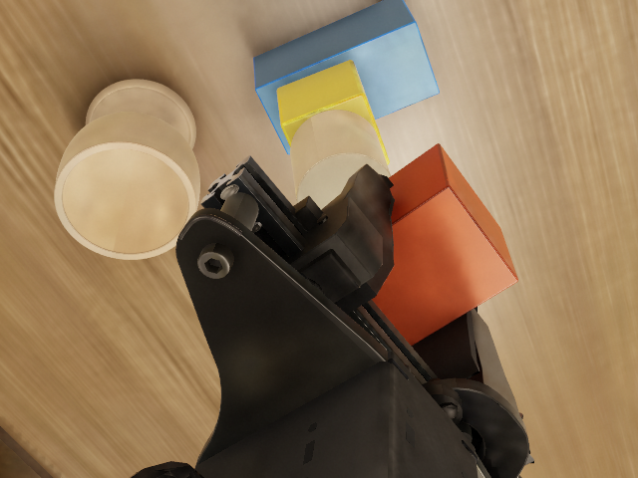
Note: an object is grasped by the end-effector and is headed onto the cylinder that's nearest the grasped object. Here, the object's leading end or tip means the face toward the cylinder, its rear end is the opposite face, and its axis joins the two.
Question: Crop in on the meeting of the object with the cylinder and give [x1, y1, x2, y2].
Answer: [280, 0, 620, 340]
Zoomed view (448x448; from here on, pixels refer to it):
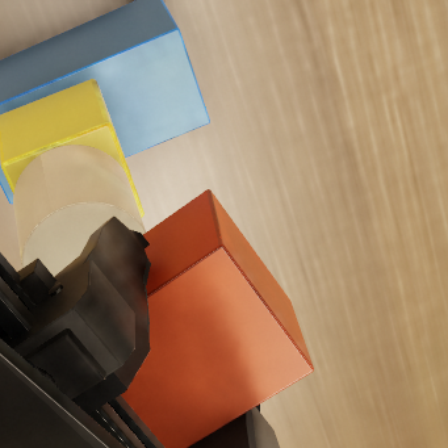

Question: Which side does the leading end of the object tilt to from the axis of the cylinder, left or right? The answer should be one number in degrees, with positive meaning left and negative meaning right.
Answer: -6

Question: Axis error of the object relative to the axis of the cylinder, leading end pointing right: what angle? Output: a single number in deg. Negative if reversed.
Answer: 6

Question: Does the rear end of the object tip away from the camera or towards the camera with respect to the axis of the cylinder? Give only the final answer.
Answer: Towards

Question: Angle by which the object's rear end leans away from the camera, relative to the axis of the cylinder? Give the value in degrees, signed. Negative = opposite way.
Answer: -12
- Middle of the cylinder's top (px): [86, 259]
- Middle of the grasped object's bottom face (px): [127, 328]
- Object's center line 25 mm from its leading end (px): [127, 387]
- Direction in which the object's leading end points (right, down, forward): [0.06, -0.42, 0.90]
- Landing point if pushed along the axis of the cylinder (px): [107, 253]
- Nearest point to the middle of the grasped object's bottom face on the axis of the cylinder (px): [104, 335]
